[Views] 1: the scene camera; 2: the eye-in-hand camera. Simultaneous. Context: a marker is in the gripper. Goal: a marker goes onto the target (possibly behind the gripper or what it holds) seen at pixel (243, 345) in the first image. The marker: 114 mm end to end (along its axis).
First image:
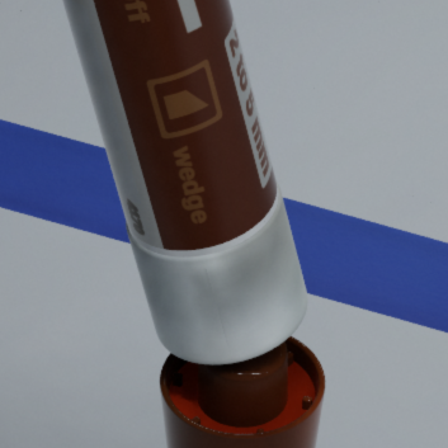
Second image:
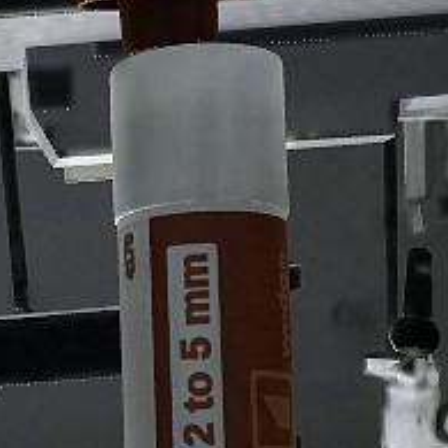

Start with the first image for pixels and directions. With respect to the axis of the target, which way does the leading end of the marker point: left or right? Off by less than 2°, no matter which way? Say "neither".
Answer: right

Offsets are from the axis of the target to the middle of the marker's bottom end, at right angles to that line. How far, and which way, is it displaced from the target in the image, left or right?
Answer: 1 mm left

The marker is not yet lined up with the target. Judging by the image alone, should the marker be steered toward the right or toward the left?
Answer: Toward the right

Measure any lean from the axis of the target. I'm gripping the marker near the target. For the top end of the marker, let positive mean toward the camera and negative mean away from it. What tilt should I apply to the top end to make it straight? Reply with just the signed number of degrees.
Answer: 3

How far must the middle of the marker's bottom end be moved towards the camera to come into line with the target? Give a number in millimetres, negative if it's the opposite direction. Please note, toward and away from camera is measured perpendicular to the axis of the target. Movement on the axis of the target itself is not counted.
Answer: 3

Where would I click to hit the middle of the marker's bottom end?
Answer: (232,314)

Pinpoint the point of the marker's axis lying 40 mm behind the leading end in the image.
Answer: (156,36)

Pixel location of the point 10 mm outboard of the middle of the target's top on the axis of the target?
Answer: (244,281)

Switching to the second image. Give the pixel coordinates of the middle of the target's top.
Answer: (170,51)

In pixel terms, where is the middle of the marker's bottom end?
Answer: (195,68)

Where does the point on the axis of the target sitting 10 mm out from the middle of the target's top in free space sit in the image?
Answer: (176,147)

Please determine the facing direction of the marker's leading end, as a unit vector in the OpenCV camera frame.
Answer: [-0.02, -1.00, 0.09]

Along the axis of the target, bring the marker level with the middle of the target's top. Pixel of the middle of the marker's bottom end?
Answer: (194,47)

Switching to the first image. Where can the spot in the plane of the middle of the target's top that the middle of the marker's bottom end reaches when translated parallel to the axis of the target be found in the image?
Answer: (232,327)

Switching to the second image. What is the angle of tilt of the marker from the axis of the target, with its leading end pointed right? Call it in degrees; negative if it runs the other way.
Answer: 1

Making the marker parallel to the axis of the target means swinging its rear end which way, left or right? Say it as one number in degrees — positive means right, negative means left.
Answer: 1

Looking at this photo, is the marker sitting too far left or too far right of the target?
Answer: It's sitting too far right.

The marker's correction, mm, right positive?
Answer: -2 mm

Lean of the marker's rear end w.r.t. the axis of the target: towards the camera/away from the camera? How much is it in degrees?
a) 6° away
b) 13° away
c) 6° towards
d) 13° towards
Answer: d
